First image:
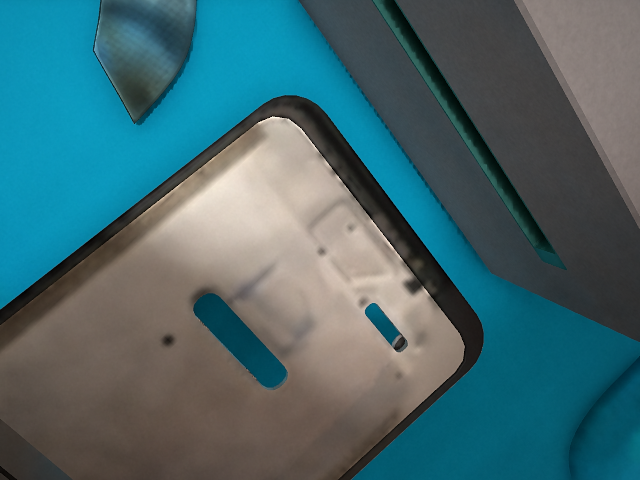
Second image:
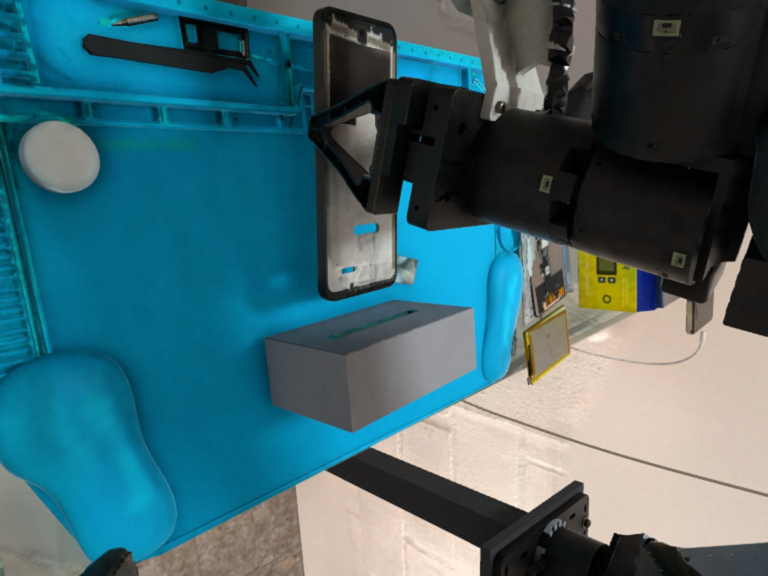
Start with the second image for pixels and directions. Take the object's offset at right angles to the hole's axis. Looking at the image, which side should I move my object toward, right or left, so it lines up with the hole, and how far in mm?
Right, 9.0 mm
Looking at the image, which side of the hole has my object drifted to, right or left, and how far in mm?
Left, 9.0 mm
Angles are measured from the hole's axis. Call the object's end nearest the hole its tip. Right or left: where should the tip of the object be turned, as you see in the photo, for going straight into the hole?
right
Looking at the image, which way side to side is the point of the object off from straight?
Left
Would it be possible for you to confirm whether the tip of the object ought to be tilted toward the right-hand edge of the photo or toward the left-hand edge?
It ought to be tilted toward the right-hand edge.
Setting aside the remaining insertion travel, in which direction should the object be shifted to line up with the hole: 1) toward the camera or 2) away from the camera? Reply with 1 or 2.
2
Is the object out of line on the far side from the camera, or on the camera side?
On the camera side, 3.5 mm.
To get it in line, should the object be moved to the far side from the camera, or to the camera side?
To the far side from the camera, 3.5 mm.
